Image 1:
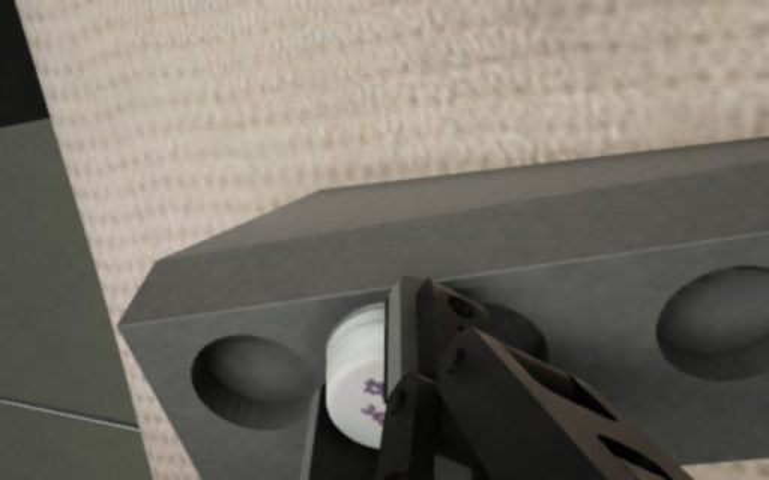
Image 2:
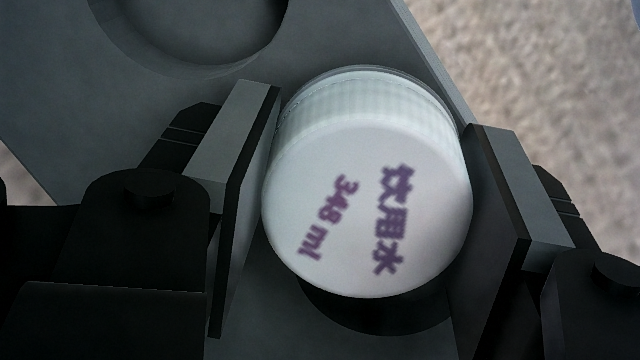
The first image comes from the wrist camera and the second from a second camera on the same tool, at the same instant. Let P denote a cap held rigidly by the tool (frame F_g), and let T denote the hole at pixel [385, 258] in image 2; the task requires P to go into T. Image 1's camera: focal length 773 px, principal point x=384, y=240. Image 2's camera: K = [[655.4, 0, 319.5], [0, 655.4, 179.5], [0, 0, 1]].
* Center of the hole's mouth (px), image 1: x=477, y=357
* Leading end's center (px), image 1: x=390, y=352
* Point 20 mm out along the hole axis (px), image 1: x=478, y=416
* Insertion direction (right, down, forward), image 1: [0.10, -0.55, 0.83]
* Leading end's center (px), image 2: x=364, y=155
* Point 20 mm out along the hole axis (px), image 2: x=383, y=322
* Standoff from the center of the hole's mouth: 4 mm
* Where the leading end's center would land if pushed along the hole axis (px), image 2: x=365, y=147
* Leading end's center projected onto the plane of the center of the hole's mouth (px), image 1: x=391, y=341
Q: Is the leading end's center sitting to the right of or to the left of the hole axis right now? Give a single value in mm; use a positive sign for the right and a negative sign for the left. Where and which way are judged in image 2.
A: -5
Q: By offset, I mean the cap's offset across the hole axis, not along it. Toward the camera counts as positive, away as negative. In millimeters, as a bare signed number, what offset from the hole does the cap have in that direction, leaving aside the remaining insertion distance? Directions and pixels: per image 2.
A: 21
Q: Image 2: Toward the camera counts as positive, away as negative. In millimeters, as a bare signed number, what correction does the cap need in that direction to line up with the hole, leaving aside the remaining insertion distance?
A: -21
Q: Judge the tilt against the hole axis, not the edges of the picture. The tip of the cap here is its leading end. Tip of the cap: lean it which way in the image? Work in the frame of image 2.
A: Right
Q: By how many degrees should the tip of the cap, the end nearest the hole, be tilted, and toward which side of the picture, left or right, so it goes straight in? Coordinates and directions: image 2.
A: 2° to the right
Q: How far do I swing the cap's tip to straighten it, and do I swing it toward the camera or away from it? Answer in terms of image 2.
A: 5°, away from the camera
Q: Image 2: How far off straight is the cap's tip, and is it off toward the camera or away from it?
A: 5°, toward the camera
